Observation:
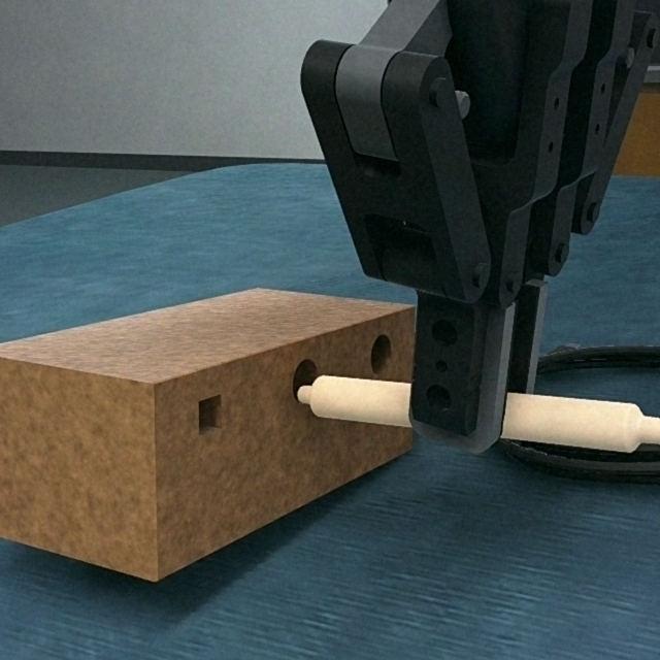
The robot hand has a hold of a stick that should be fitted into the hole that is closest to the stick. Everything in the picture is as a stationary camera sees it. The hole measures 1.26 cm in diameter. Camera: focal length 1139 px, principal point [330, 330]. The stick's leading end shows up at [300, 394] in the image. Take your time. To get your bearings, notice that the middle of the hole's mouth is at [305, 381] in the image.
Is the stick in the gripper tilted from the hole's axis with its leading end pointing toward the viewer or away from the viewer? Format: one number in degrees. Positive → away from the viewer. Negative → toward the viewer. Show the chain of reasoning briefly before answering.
Leading end at [300, 394]
50 mm back along its center line: [467, 411]
If it were straight, that would be at [470, 422]
The difference has a component of 3.7 px toward the viewer
At about 1.65 px/mm, that's 3.7 / 1.65 = 2.2 mm
Its tail end leans asin(2.2 / 50) = 3° that way, so its leading end points away from the viewer
Final answer: 3
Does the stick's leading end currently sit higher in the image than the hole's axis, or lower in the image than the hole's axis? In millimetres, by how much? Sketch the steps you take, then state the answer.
Leading end at [300, 394], hole at [305, 381]
Gap along the axis ≈ 2.7 mm
Pushed straight in, it lands at [292, 392]
Its miss has a component of 13.0 px toward the bottom of the picture
Scale that way ≈ 3.67 px/mm
Offset = 13.0 / 3.67 = 3.5 mm
Final answer: 3.5 mm lower
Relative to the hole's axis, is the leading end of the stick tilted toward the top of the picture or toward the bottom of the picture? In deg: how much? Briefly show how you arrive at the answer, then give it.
Leading end at [300, 394]
50 mm back along its center line: [467, 411]
If it were straight, that would be at [470, 422]
The difference has a component of 10.0 px toward the top of the picture
At about 4.08 px/mm, that's 10.0 / 4.08 = 2.5 mm
Its tail end leans asin(2.5 / 50) = 3° that way, so its leading end points toward the bottom of the picture
Final answer: 3° down
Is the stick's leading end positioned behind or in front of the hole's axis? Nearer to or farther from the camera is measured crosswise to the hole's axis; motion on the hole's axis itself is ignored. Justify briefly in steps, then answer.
Leading end at [300, 394], hole at [305, 381]
Gap along the axis ≈ 2.7 mm
Pushed straight in, it lands at [292, 392]
Its miss has a component of 10.8 px toward the viewer
Scale that way ≈ 1.97 px/mm
Offset = 10.8 / 1.97 = 5.5 mm
Final answer: in front
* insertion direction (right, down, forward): [-0.85, -0.11, 0.52]
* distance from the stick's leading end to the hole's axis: 6.5 mm
